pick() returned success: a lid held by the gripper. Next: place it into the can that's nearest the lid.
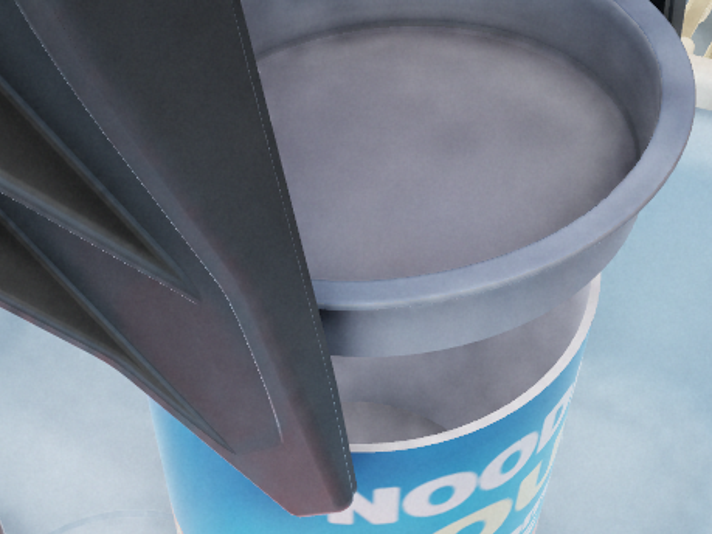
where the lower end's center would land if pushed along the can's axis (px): [379, 262]
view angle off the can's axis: 42°
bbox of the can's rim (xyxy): [131, 102, 591, 442]
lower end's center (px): [382, 171]
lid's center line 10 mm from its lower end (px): [377, 102]
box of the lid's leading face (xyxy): [142, 30, 643, 357]
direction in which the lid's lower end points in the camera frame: [0.17, 0.65, 0.74]
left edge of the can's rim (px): [131, 249]
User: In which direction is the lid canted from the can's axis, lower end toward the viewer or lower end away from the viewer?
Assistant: toward
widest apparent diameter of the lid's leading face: 506 px
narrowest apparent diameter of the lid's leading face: 323 px
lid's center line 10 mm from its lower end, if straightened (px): [385, 106]
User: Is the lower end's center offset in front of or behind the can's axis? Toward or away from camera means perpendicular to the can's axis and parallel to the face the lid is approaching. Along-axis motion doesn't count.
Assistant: in front
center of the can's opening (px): [356, 253]
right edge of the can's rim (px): [592, 257]
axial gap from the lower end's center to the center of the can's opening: 16.1 mm
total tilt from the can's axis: 7°
